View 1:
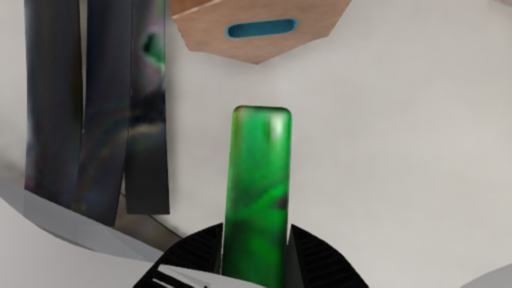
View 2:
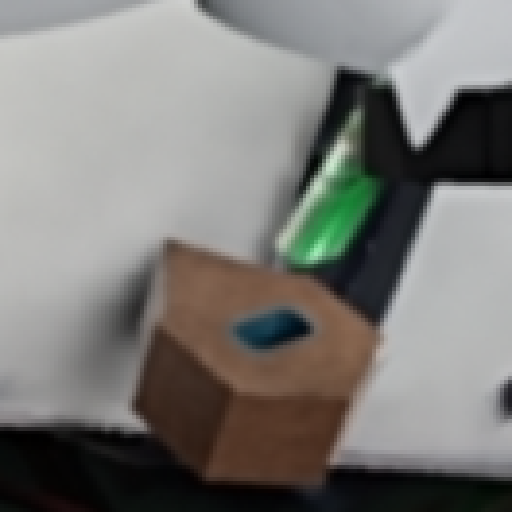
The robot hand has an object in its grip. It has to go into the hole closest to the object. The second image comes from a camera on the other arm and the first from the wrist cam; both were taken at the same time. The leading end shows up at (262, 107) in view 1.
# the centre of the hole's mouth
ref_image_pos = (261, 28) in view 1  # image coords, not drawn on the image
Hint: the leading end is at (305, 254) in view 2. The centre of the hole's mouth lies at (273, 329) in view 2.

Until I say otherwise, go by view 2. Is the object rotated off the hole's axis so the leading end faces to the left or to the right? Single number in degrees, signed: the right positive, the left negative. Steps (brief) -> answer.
Leading end at (305, 254)
30 mm back along its center line: (350, 181)
If it were straight, that would be at (330, 179)
The difference has a component of 19.5 px to the right
At about 3.45 px/mm, that's 19.5 / 3.45 = 5.7 mm
Its rear end leans asin(5.7 / 30) = 11° that way, so its leading end points to the left
Final answer: -11
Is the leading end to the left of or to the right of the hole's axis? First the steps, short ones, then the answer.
Leading end at (305, 254), hole at (273, 329)
Gap along the axis ≈ 30.7 mm
Pushed straight in, it lands at (280, 326)
Its miss has a component of 6.0 px to the right
Scale that way ≈ 3.34 px/mm
Offset = 6.0 / 3.34 = 1.8 mm
Final answer: right
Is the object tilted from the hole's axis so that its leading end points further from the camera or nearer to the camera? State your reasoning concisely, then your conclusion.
If it were straight, the object would be seen about 55° from end-on
It's seen about 61° from end-on
Its rear end leans 61 - 55 = 6° further from the camera, so its leading end points nearer to the camera
Final answer: nearer
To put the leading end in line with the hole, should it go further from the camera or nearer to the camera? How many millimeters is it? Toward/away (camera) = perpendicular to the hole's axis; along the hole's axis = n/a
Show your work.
View 2: leading end at (305, 254), hole at (273, 329)
View 1: leading end at (262, 107), hole at (261, 28)
Let g be the gap along the axis, d the offset away from view 2's camera, and s the offset to the right in view 2
s ≈ 1.8 mm
In view 2 it looks 25.8 mm out along the axis: 0.79 g + 0.61 d = 25.8
In view 1 it looks -3.1 mm across the axis (right is positive): -0.85 d - 0.53 s = -3.1
Solving: g = 30.7 mm, d = 2.5 mm
Final answer: nearer, 2.5 mm
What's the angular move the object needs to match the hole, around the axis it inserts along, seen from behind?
6 degrees clockwise
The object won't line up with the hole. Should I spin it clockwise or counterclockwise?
Spin it 6° clockwise.
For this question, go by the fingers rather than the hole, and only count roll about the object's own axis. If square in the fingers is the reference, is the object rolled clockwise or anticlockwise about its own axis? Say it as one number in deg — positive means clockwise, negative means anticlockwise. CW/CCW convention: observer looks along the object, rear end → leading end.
-7
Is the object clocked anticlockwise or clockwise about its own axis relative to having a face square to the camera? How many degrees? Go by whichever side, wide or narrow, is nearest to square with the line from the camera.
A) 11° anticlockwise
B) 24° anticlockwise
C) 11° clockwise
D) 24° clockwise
D
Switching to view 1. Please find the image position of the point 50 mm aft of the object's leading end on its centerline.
(253, 240)
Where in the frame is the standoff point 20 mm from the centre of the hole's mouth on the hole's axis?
(267, 79)
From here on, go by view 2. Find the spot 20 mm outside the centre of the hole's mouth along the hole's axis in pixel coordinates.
(289, 282)
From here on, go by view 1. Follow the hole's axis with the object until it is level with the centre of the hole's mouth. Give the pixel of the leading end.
(253, 29)
